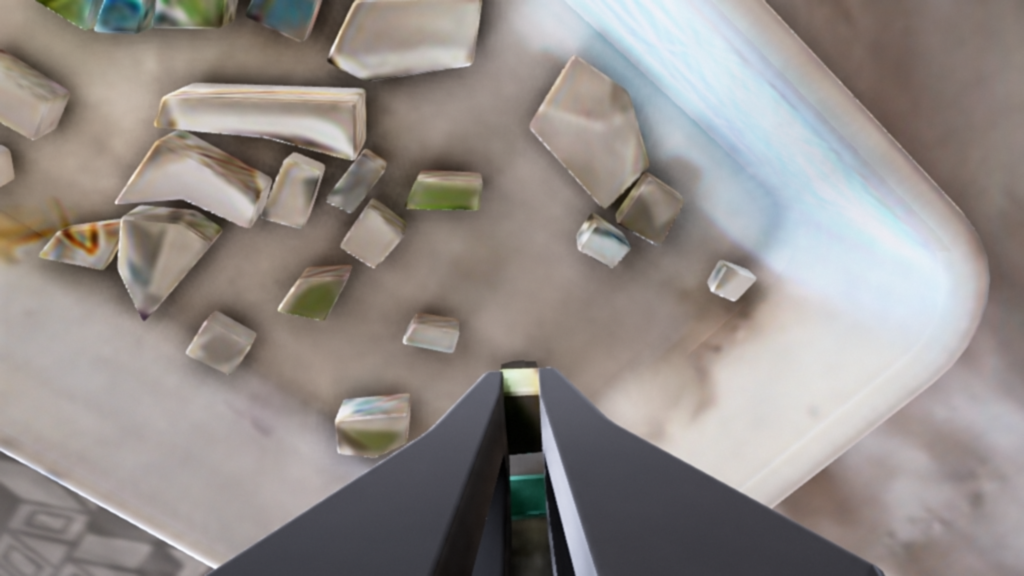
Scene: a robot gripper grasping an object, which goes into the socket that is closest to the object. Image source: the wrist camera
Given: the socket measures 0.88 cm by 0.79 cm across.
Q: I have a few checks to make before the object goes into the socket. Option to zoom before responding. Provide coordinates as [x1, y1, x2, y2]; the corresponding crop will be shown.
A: [380, 340, 610, 570]
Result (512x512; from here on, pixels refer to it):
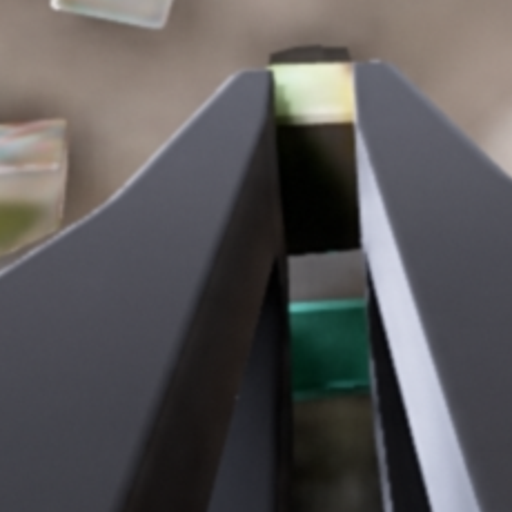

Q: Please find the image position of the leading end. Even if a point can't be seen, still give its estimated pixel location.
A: (322, 225)

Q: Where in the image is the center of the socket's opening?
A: (328, 347)

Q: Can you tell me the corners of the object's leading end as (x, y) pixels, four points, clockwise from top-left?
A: (281, 196), (360, 191), (367, 256), (282, 261)

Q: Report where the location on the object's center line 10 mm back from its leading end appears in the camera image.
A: (314, 117)

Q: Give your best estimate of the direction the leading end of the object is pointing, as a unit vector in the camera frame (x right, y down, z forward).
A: [0.07, 0.90, 0.43]

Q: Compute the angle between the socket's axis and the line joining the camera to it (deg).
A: 47

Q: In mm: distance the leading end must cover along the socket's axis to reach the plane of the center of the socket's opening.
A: 8.7 mm

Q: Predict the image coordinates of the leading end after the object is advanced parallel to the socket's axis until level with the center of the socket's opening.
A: (331, 312)

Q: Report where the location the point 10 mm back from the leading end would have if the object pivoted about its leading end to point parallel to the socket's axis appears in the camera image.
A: (312, 119)

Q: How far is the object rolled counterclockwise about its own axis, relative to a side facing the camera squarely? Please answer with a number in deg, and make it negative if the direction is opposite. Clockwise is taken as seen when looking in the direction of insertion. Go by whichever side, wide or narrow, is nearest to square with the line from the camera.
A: -1

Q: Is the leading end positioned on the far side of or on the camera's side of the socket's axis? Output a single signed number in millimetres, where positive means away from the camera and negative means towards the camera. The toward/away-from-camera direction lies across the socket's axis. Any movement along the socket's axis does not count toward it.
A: 4.0

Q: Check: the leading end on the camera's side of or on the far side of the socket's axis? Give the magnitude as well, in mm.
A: 4.0 mm to the far side

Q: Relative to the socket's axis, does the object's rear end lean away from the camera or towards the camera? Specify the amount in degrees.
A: 1 degree away

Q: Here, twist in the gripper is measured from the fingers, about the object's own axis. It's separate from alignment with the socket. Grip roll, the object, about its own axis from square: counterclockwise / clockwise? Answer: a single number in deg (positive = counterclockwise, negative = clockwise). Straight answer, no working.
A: 1
